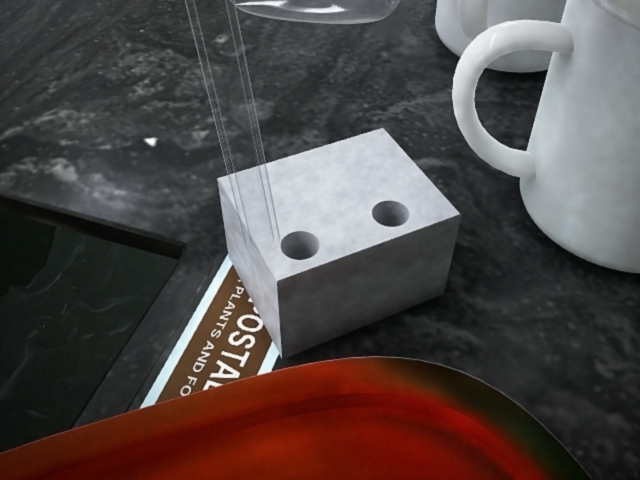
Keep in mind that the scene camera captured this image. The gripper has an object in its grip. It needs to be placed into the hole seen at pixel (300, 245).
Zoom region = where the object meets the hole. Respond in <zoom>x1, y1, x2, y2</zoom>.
<zoom>180, 150, 360, 330</zoom>
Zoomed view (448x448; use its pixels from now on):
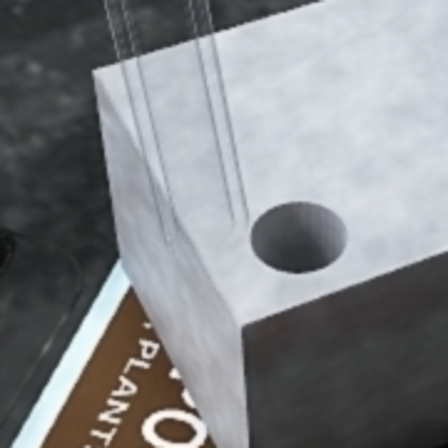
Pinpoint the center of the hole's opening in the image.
(298, 237)
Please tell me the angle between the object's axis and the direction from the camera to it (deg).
45.5 degrees
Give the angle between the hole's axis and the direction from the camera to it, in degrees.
42.7 degrees
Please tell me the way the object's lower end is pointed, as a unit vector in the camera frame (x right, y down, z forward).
[0.09, 0.70, 0.71]
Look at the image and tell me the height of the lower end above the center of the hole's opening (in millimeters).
4 mm
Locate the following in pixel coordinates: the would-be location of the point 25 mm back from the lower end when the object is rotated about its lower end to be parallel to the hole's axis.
(191, 59)
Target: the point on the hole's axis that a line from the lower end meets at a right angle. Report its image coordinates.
(298, 211)
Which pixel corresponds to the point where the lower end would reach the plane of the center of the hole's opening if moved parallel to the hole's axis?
(208, 253)
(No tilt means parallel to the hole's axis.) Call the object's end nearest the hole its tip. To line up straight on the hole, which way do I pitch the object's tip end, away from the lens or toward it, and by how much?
Away from the lens, 1.9°
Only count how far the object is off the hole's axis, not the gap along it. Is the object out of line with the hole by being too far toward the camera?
Yes
